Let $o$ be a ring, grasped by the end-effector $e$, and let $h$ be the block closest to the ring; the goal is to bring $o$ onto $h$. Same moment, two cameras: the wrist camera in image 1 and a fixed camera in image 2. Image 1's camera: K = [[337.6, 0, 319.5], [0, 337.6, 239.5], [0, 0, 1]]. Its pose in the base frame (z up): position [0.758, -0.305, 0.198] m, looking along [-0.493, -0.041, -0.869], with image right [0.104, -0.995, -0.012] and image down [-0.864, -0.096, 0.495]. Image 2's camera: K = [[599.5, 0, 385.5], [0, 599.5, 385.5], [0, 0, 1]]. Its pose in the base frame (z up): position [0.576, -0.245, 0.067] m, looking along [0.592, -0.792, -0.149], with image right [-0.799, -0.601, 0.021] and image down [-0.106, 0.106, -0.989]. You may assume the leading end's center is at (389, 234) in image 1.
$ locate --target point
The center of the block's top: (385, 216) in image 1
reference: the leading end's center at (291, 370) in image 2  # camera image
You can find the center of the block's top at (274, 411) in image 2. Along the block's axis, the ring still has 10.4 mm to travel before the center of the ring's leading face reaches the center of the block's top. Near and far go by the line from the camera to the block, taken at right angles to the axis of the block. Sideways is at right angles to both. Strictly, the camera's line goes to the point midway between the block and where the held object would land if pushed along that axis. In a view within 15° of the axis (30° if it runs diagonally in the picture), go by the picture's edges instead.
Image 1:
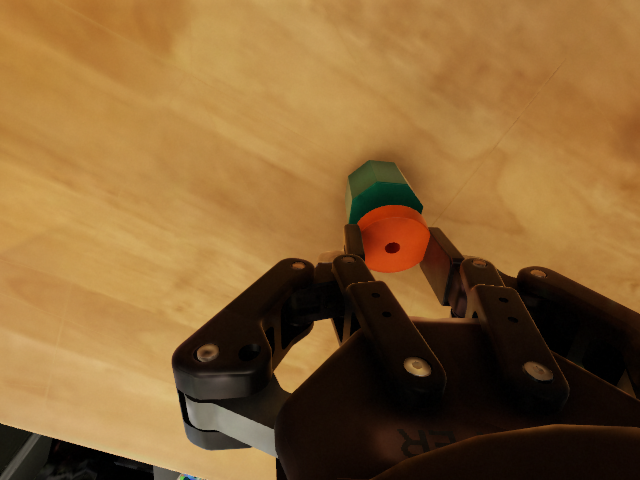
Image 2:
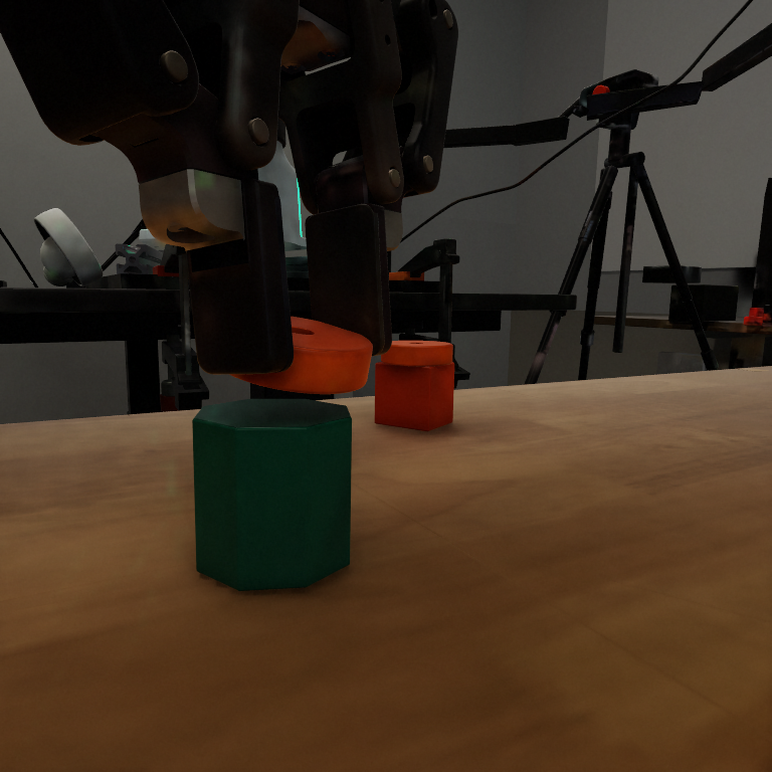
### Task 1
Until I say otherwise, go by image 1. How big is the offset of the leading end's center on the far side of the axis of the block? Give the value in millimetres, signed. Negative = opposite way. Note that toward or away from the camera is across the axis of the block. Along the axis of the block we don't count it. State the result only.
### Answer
+4.7
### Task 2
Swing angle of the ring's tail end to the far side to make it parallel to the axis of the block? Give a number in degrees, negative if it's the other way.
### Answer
-11
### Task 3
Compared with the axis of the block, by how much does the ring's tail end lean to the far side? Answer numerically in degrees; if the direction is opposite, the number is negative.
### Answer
+11
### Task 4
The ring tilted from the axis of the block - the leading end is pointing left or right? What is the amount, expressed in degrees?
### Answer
right, 5°
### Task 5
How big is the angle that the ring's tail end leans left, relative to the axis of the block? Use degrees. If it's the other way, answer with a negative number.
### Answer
+5
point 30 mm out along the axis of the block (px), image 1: (395, 246)
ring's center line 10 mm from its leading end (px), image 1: (392, 247)
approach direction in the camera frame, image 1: [0.01, -0.50, 0.87]
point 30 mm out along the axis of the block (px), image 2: (273, 288)
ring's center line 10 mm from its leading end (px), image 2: (297, 330)
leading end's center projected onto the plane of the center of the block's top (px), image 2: (291, 412)
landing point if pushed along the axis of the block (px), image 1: (386, 224)
